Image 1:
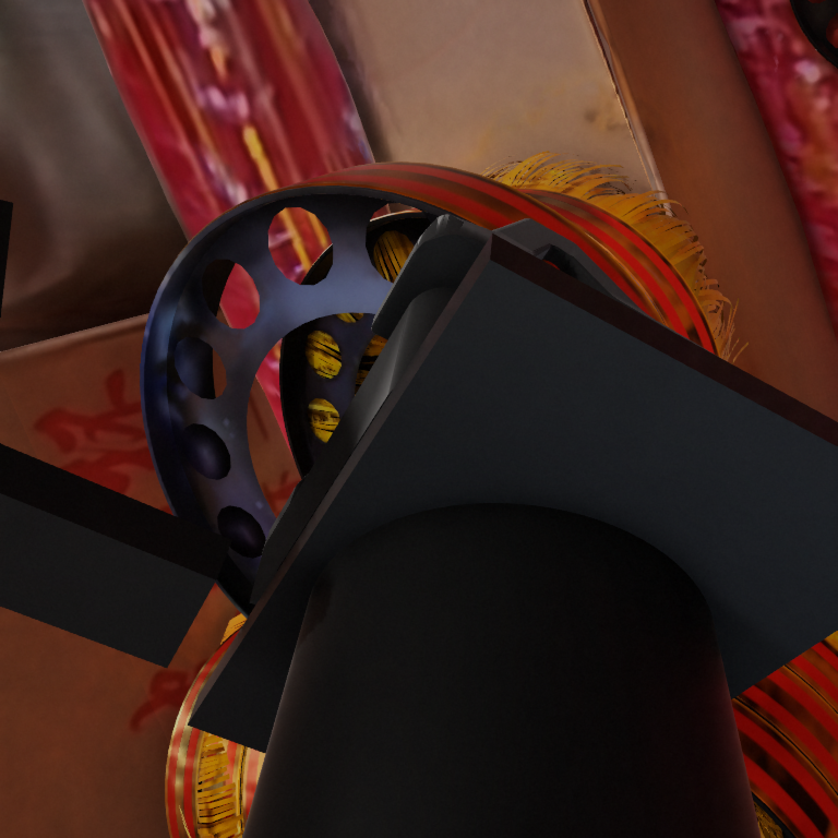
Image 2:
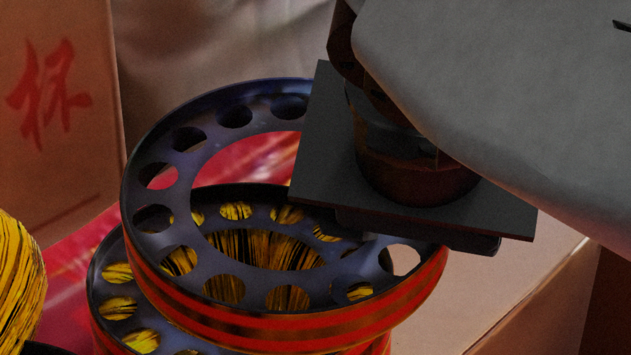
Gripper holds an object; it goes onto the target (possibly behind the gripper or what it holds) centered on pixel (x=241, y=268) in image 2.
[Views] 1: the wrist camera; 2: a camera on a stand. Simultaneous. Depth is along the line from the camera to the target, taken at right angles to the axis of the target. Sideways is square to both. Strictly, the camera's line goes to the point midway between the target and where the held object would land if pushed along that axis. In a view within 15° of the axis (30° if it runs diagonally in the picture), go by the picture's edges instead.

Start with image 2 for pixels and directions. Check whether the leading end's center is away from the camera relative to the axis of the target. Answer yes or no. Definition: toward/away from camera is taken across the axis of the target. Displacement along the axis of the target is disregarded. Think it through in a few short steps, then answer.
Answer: Image 2: leading end at (288, 227), target at (241, 268)
Image 1: leading end at (422, 444), target at (438, 444)
Let g be the gap along the axis, d the offset away from image 2's camera, and s the offset to the right in image 2
s ≈ 25.4 mm
In image 2 it looks 20.1 mm out along the axis: 0.78 g + 0.62 d - 0.02 s = 20.1
In image 1 it looks -2.7 mm across the axis (down is positive): -0.85 d - 0.53 s = -2.7
Solving: g = 36.5 mm, d = -12.7 mm
Answer: No

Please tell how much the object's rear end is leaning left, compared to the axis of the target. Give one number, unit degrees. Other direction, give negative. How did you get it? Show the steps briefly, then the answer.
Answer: Leading end at (288, 227)
30 mm back along its center line: (287, 185)
If it were straight, that would be at (287, 178)
The difference has a component of 0.2 px left
At about 2.01 px/mm, that's 0.2 / 2.01 = 0.1 mm
Its rear end leans asin(0.1 / 30) = 0° that way
Answer: 0

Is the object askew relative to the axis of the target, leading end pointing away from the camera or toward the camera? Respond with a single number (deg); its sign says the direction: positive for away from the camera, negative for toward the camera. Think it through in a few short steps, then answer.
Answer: Leading end at (288, 227)
30 mm back along its center line: (287, 185)
If it were straight, that would be at (287, 178)
The difference has a component of 6.0 px toward the camera
At about 1.14 px/mm, that's 6.0 / 1.14 = 5.3 mm
Its rear end leans asin(5.3 / 30) = 10° that way, so its leading end points away from the camera
Answer: 10

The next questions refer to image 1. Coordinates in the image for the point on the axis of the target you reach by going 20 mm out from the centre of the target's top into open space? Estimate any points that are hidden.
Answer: (404, 464)

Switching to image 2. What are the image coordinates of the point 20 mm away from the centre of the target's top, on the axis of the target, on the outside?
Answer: (239, 239)

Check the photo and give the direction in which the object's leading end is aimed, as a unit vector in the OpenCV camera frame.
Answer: [-0.01, 0.72, 0.70]

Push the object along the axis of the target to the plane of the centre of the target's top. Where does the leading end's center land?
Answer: (288, 282)

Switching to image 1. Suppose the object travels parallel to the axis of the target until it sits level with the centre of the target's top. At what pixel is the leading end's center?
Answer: (486, 406)

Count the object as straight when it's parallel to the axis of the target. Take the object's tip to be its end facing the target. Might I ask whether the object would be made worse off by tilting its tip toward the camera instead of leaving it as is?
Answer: No

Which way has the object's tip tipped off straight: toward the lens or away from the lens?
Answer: Away from the lens, by 5°.

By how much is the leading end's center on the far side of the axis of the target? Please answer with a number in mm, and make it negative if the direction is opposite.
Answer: -28.2

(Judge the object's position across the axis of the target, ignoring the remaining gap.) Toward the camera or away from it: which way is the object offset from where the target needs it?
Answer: Toward
